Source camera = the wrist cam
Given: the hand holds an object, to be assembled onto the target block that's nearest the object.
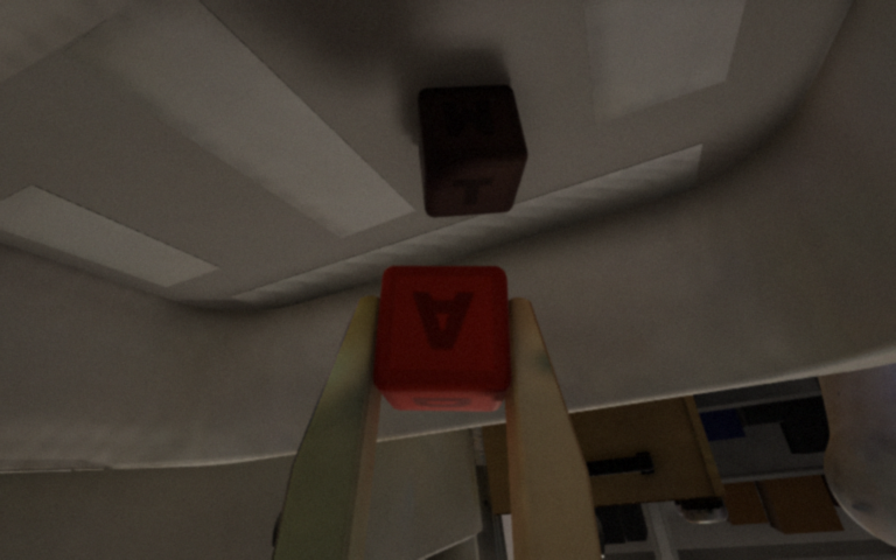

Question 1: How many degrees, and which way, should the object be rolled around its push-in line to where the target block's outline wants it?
4° clockwise.
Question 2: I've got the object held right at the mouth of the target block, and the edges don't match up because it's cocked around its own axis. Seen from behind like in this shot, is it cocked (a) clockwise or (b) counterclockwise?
b
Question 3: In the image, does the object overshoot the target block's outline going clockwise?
No.
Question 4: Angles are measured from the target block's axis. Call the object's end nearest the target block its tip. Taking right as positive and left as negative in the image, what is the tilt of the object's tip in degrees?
7°
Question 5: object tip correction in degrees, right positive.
-7
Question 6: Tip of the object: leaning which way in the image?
Right
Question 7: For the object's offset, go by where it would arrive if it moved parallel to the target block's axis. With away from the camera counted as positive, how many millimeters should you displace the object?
5 mm
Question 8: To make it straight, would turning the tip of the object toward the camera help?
Yes
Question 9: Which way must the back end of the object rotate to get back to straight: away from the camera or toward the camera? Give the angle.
Away from the camera, 2°
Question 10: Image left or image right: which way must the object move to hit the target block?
Image right
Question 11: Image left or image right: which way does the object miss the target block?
Image left
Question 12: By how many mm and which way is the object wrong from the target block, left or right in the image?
13 mm left
